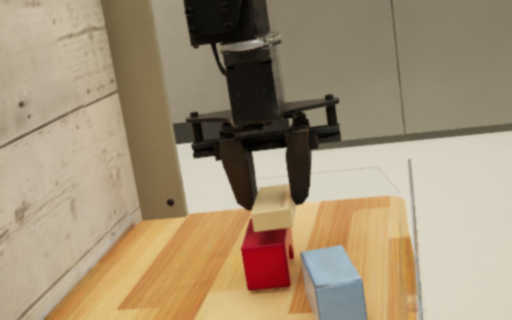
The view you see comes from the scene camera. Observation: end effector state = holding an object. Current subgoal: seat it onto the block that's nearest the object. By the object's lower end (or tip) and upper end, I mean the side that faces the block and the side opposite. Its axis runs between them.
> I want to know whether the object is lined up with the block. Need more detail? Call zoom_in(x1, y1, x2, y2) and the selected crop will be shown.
zoom_in(190, 150, 320, 280)
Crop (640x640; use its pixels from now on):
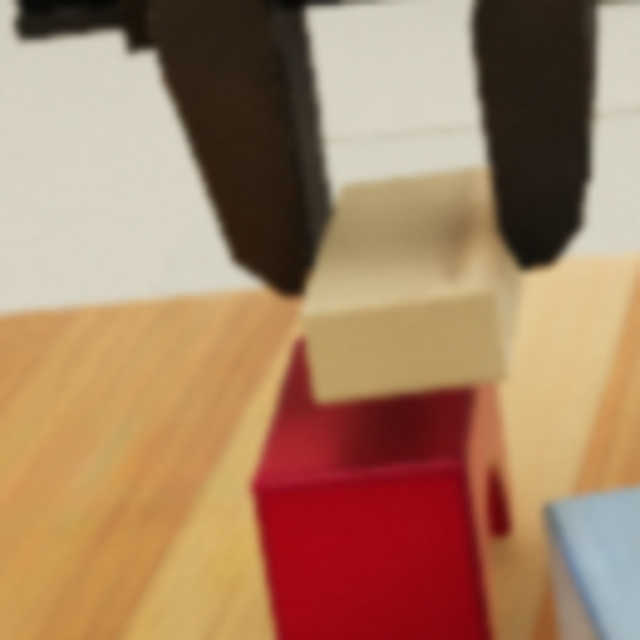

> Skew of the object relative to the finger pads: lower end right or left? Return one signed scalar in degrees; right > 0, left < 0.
1

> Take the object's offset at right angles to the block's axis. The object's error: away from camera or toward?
Toward the camera.

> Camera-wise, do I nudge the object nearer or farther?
farther

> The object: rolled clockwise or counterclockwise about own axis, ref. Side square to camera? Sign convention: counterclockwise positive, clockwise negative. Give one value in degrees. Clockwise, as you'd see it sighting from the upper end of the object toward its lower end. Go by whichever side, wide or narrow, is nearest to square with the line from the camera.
-7

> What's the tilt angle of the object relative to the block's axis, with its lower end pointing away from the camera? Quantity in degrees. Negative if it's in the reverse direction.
-1

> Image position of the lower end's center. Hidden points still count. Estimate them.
(427, 322)

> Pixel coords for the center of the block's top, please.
(374, 391)

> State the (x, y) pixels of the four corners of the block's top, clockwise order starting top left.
(292, 332), (489, 310), (467, 458), (246, 481)

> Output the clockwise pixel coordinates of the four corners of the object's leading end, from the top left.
(355, 268), (528, 245), (508, 383), (315, 407)

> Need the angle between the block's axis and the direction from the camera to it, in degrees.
71

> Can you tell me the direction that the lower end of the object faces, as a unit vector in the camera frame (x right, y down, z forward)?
[0.16, 0.96, 0.23]

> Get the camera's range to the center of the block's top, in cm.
52.7 cm

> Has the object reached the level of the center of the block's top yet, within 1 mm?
no

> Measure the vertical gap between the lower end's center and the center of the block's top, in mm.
10.6

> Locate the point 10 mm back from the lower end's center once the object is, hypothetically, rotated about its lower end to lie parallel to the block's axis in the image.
(417, 252)

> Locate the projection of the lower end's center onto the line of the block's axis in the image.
(363, 319)

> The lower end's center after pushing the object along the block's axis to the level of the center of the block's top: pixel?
(438, 395)

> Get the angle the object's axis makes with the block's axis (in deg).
1
